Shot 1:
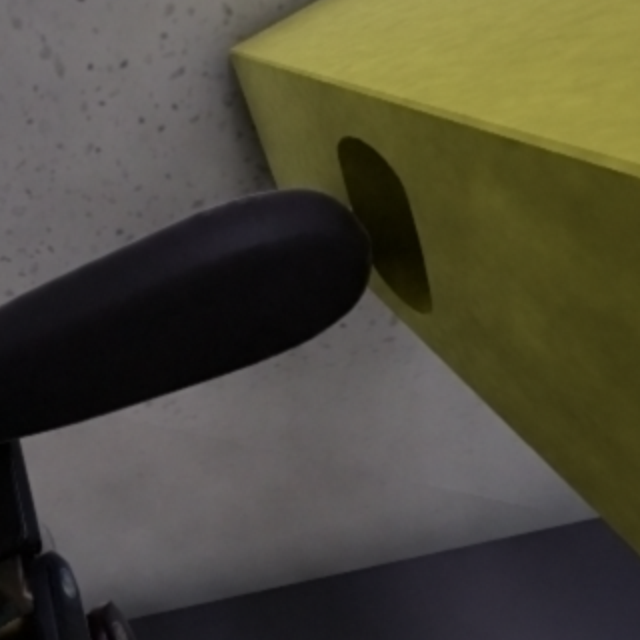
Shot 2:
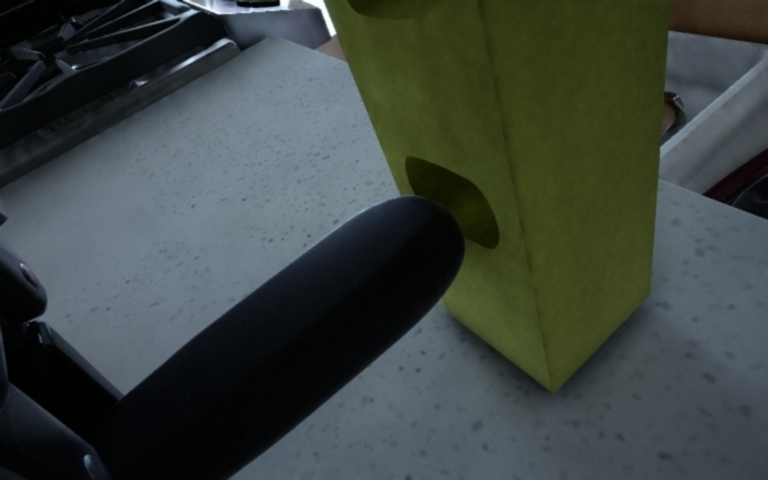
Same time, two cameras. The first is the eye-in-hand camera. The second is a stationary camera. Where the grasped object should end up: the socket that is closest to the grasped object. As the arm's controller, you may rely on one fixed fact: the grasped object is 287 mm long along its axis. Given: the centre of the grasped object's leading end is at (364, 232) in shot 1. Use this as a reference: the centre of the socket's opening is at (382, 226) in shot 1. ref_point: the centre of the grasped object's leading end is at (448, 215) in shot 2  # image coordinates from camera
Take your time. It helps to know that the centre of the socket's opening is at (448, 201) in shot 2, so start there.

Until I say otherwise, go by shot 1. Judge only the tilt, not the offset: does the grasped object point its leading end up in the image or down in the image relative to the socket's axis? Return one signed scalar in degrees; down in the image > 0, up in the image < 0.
1

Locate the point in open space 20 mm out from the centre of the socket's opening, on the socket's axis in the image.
(260, 276)

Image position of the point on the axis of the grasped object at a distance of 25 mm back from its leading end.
(220, 289)

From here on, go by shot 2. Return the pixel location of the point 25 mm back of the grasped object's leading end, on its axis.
(368, 279)

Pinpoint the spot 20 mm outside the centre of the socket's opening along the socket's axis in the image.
(385, 251)

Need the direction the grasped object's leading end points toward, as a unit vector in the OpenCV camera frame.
[0.76, -0.60, 0.24]

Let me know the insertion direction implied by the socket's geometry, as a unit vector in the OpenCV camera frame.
[0.76, -0.59, 0.26]

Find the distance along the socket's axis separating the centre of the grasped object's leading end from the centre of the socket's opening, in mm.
1.9

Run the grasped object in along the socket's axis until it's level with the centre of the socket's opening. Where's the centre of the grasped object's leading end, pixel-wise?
(454, 210)

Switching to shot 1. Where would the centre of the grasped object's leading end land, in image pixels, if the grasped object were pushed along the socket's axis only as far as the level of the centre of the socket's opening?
(376, 227)
